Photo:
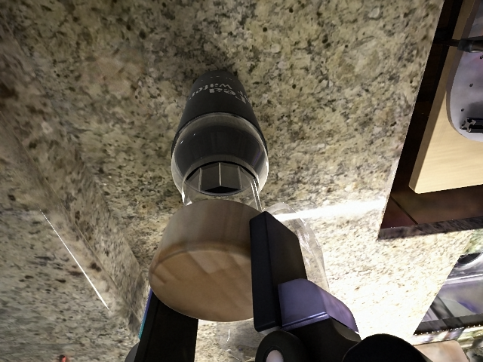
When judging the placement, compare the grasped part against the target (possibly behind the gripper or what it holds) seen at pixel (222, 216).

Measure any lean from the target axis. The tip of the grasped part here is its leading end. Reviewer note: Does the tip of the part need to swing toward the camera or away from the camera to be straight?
The tip needs to swing 2° away from the camera.
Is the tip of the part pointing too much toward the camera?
Yes
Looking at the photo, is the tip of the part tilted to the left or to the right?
To the right.
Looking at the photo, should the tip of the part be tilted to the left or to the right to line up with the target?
To the left.
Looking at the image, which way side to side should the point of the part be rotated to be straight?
Left
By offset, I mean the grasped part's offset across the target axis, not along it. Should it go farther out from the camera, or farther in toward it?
Farther out from the camera, 6.2 mm.
